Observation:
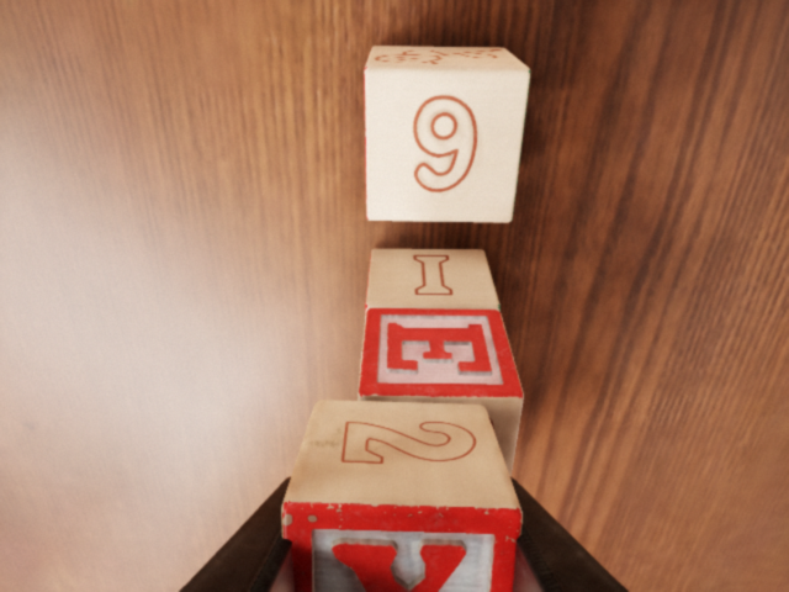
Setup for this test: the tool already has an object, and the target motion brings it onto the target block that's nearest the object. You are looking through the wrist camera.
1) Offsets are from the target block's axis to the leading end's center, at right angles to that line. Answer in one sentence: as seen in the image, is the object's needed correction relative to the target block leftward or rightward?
Its needed correction is rightward.
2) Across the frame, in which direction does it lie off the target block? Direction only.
left
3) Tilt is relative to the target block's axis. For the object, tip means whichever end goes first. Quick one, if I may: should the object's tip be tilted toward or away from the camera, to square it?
Toward
